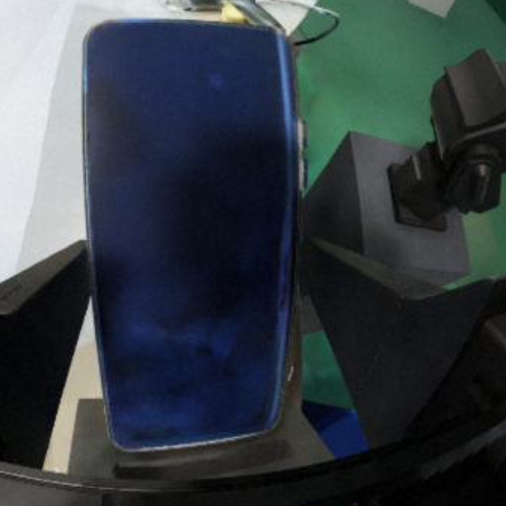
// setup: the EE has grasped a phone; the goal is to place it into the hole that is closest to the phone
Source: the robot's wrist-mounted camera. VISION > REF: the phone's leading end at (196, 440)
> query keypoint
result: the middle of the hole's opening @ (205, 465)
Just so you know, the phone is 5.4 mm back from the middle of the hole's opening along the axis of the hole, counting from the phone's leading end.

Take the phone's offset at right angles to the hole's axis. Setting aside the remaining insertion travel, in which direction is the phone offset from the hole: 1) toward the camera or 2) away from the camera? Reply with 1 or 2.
2
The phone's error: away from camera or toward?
Away from the camera.
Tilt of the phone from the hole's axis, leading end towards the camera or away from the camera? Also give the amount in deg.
towards, 0.4 deg
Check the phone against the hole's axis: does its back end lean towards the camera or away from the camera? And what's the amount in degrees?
away, 0.4 deg
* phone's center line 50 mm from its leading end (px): (198, 341)
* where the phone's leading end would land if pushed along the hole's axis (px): (196, 449)
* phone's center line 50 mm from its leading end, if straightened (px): (197, 341)
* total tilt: 0.7 deg
